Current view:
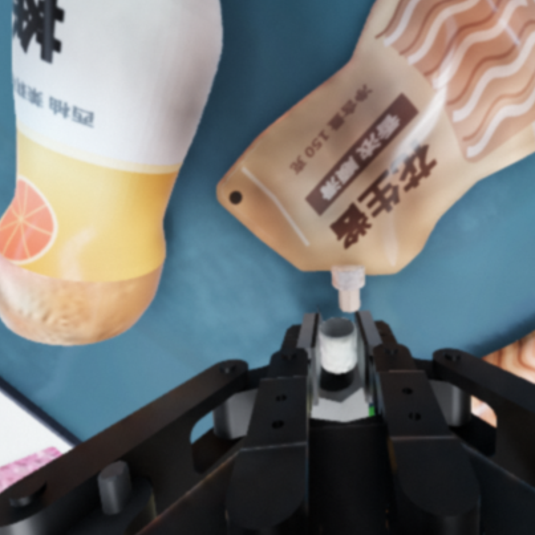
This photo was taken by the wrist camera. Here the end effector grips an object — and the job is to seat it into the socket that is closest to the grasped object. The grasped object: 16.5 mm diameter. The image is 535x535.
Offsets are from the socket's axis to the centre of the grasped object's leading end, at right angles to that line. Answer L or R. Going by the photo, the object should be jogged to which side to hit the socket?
L

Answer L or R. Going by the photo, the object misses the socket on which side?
R

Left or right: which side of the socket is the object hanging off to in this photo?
right

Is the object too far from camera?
No

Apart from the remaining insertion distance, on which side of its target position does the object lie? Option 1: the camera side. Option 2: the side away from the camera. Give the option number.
1

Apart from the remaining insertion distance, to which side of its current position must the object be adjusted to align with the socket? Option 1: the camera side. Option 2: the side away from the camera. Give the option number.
2
